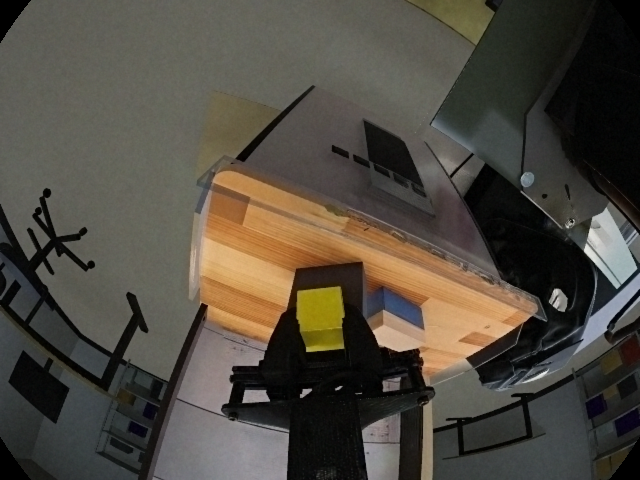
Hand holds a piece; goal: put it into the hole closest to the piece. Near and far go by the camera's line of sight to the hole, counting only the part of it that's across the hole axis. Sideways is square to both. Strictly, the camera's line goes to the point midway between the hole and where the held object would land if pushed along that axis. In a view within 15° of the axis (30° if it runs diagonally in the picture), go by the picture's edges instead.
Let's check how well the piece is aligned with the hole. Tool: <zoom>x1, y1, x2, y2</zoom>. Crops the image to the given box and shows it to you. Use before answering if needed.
<zoom>270, 250, 400, 380</zoom>
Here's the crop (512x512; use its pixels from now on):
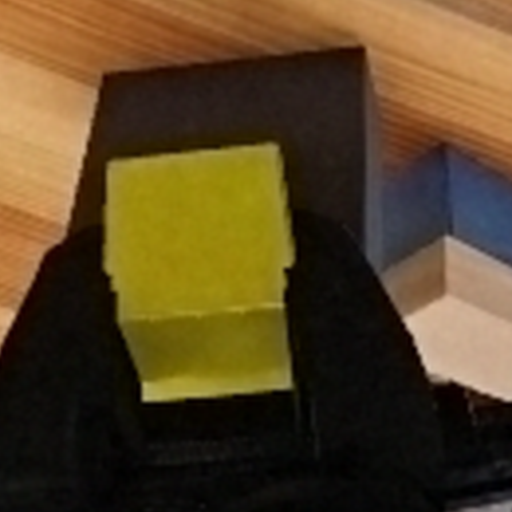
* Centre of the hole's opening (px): (181, 362)
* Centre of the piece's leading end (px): (217, 319)
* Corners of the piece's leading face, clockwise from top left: (136, 254), (290, 239), (307, 388), (137, 403)
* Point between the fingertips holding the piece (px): (207, 274)
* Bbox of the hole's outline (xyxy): [91, 285, 267, 439]
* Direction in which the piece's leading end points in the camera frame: [0.12, 0.74, 0.66]
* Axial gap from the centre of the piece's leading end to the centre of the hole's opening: 6.0 mm
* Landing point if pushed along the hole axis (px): (225, 335)
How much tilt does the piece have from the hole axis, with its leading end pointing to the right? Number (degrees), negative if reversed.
-6.7
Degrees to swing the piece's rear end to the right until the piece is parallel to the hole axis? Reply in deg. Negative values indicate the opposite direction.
-6.7
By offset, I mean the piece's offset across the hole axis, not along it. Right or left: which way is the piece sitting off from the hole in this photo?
right
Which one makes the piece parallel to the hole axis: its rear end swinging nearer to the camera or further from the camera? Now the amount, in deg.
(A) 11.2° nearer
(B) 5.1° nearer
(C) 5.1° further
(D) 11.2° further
C
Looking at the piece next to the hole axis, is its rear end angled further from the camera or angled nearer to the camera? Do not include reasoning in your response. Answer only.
Nearer
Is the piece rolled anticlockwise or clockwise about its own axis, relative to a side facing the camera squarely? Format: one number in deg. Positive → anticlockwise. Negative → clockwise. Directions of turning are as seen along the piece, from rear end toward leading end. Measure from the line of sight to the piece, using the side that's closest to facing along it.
-7.8
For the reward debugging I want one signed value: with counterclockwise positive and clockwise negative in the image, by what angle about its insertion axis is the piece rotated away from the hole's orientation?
8.5°
